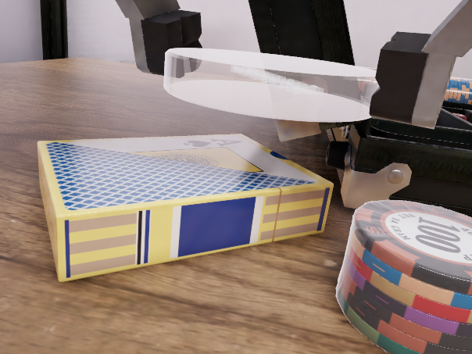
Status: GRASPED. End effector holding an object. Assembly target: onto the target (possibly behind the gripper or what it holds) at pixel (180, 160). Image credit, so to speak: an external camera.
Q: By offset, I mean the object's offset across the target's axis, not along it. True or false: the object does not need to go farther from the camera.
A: False
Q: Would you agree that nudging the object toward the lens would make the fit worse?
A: Yes
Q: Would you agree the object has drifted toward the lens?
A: Yes
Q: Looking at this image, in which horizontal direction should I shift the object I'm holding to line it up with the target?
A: To the left.
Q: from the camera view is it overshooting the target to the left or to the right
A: to the right
